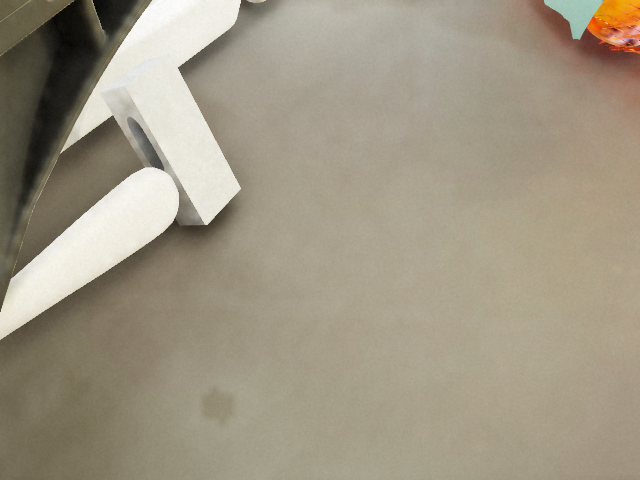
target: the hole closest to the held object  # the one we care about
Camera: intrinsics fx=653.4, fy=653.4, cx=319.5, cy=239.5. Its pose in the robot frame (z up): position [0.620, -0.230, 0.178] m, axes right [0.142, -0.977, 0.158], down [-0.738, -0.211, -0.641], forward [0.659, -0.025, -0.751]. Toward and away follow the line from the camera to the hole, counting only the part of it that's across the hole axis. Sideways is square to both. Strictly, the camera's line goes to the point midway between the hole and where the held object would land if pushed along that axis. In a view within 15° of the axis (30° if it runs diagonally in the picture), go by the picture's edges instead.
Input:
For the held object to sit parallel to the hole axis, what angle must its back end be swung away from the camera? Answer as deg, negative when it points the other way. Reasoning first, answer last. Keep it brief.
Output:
Leading end at x=173, y=184
50 mm back along its center line: x=57, y=273
If it were straight, that would be at x=66, y=286
The difference has a component of 2.6 px closer to the camera
At about 1.45 px/mm, that's 2.6 / 1.45 = 1.8 mm
Its back end leans asin(1.8 / 50) = 2° that way, so its leading end points farther from the camera
=> 2

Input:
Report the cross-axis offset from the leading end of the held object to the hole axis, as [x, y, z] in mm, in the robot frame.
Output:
[3.7, 10.4, 9.8]

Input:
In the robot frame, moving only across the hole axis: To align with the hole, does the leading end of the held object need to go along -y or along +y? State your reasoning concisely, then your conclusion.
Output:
Move down in the image ≈ -14.6 mm, along [-0.28, -0.79, -0.54]
Move farther from the camera ≈ -2.3 mm, along [0.18, 0.51, -0.84]
y: -14.6 × -0.79 + -2.3 × 0.51 = 10.4 mm
=> +y

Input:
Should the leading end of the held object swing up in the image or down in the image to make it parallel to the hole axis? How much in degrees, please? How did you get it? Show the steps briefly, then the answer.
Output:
Leading end at x=173, y=184
50 mm back along its center line: x=57, y=273
If it were straight, that would be at x=66, y=286
The difference has a component of 15.5 px up in the image
At about 3.69 px/mm, that's 15.5 / 3.69 = 4.2 mm
Its back end leans asin(4.2 / 50) = 5° that way, so its leading end points down in the image
=> up, 5°

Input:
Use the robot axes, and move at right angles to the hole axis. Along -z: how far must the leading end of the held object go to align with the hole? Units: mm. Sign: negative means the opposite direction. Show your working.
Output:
Move down in the image ≈ -14.6 mm, along [-0.28, -0.79, -0.54]
Move farther from the camera ≈ -2.3 mm, along [0.18, 0.51, -0.84]
z: -14.6 × -0.54 + -2.3 × -0.84 = 9.8 mm
=> -9.8

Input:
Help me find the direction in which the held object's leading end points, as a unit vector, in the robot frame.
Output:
[0.92, -0.38, -0.08]

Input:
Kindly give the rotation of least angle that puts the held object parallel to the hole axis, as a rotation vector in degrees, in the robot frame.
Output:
[-1, -4, 3]
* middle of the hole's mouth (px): x=146, y=146
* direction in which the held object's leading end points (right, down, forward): [0.49, -0.55, 0.67]
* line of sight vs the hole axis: 55°
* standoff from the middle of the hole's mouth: 0.7 mm
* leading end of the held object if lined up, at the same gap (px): x=144, y=147
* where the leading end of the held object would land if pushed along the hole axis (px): x=174, y=182
